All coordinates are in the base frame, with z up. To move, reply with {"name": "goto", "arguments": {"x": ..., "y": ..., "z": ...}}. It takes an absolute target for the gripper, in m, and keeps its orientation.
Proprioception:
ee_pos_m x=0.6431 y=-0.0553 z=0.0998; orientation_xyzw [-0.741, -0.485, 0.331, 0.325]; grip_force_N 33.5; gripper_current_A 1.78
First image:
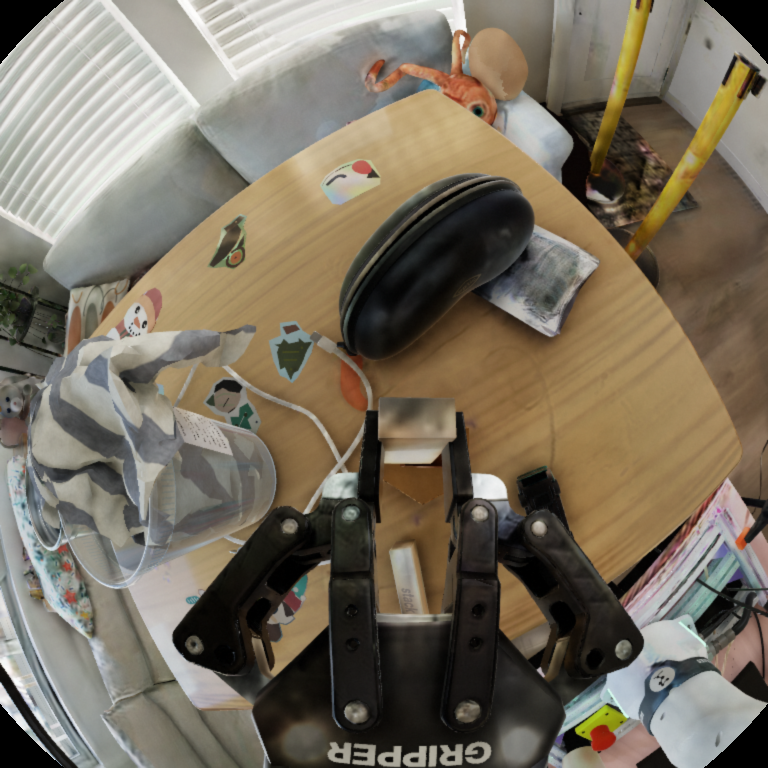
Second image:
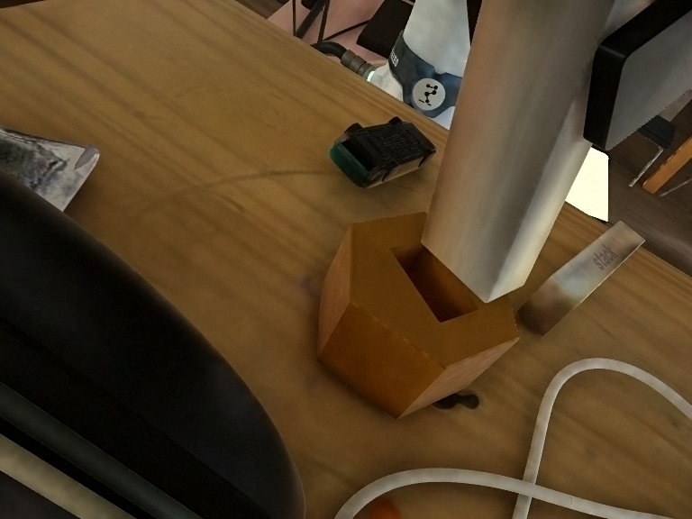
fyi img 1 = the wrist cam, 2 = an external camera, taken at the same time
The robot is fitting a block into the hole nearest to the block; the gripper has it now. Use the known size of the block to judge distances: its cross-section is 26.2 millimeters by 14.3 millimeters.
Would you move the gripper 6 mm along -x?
{"name": "goto", "arguments": {"x": 0.6371, "y": -0.0553, "z": 0.0998}}
